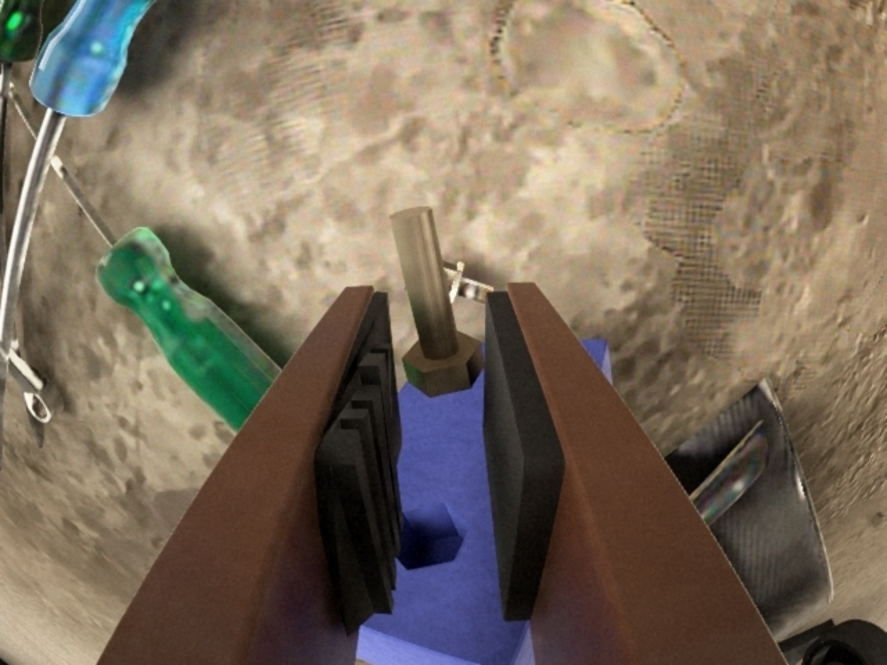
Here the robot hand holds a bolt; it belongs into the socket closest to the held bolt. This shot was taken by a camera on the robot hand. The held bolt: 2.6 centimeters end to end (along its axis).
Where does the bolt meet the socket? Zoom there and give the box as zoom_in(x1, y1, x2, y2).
zoom_in(290, 110, 790, 610)
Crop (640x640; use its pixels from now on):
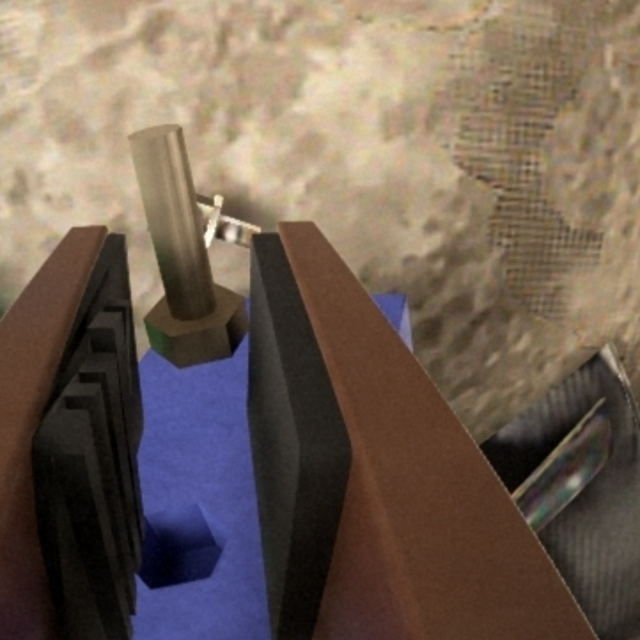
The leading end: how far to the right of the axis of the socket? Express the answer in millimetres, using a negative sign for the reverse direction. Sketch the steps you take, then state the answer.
Leading end at (200, 338), socket at (175, 544)
Gap along the axis ≈ 35.3 mm
Pushed straight in, it lands at (261, 515)
Its miss has a component of 90.9 px right
Scale that way ≈ 6.28 px/mm
Offset = 90.9 / 6.28 = 14.5 mm
Final answer: 14.5
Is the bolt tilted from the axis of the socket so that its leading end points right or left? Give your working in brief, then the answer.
Leading end at (200, 338)
20 mm back along its center line: (165, 184)
If it were straight, that would be at (149, 188)
The difference has a component of 15.8 px right
At about 9.21 px/mm, that's 15.8 / 9.21 = 1.7 mm
Its rear end leans asin(1.7 / 20) = 5° that way, so its leading end points left
Final answer: Left
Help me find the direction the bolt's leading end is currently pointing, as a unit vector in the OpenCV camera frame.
[0.19, 0.87, 0.46]
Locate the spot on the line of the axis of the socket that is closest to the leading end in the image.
(89, 377)
